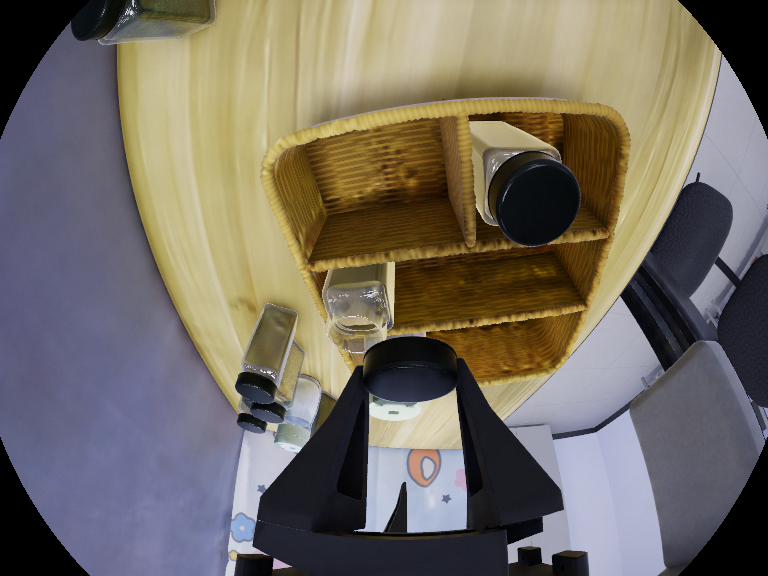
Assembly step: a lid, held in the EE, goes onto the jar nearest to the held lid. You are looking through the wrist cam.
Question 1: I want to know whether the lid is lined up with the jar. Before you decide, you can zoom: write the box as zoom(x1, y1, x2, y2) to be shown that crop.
zoom(250, 230, 520, 500)
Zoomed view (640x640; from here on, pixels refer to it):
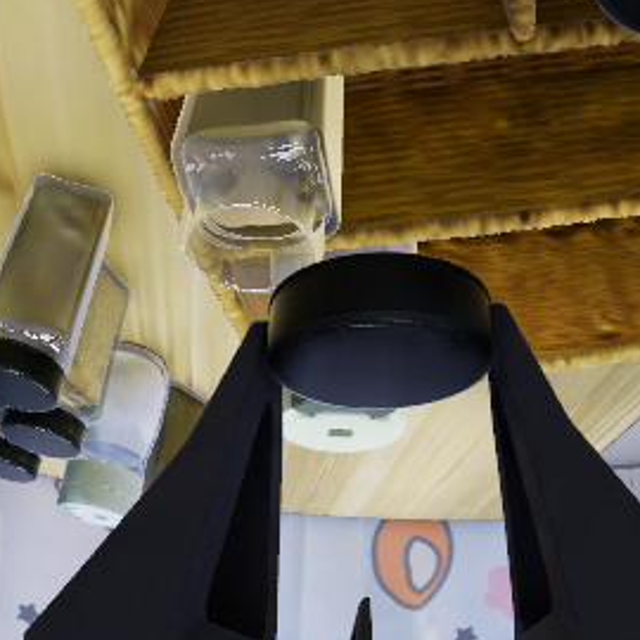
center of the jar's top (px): x=249, y=252
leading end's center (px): x=379, y=311
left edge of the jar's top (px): x=176, y=246
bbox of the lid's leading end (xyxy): [269, 250, 490, 356]
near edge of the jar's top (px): x=247, y=201
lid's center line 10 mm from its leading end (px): x=380, y=357
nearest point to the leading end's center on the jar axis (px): x=234, y=362
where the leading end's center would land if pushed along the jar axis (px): x=376, y=192
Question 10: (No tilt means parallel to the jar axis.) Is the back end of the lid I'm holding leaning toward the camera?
No.
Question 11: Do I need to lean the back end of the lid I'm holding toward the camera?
Yes.
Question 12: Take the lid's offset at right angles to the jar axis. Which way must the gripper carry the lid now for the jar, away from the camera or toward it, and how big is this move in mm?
Away from the camera, 25 mm.
